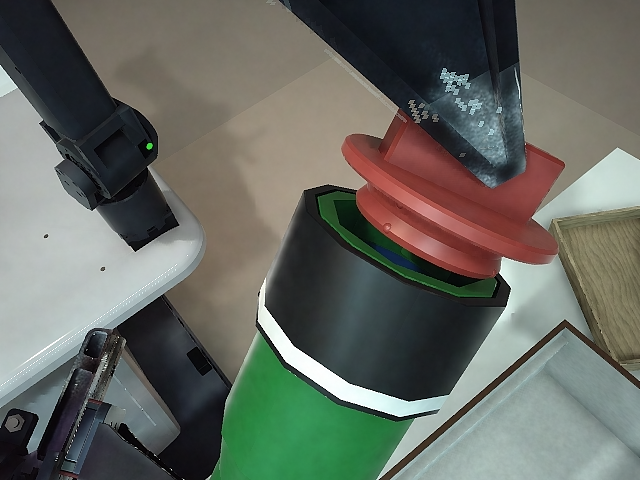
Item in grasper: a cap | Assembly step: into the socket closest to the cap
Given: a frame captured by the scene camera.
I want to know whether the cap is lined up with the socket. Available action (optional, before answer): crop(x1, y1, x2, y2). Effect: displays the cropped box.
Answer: crop(220, 60, 560, 400)
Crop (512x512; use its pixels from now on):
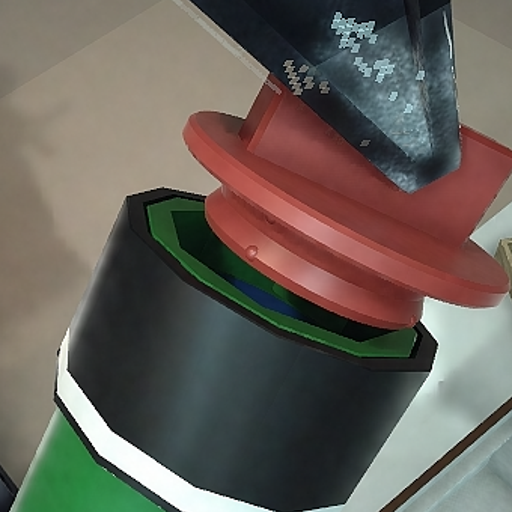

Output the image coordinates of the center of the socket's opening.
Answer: [282, 269]

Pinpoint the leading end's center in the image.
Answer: [307, 262]

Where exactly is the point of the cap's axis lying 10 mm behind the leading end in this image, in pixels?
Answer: [337, 211]

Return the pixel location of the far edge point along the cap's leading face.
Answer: [319, 237]

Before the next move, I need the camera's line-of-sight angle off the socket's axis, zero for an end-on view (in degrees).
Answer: 73

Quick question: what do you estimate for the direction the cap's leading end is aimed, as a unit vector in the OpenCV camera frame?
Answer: [-0.42, 0.84, 0.35]

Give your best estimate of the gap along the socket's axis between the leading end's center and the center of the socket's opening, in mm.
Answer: 4.8

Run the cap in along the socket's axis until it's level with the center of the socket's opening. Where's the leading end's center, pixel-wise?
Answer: [294, 285]

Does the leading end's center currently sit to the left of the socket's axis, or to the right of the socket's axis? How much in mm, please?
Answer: 3.2 mm right

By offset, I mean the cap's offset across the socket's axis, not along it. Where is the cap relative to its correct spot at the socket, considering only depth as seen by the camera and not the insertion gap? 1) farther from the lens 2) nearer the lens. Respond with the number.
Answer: 2

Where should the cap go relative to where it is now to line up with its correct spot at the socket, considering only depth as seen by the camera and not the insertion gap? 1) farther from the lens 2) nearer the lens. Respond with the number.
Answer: 1

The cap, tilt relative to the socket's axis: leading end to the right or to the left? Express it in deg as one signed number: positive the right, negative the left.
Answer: -2

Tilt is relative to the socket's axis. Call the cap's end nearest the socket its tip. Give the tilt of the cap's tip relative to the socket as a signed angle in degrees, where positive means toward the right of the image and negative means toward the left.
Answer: -2°

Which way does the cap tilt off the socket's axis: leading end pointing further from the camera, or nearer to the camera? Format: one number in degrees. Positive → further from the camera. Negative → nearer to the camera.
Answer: -1
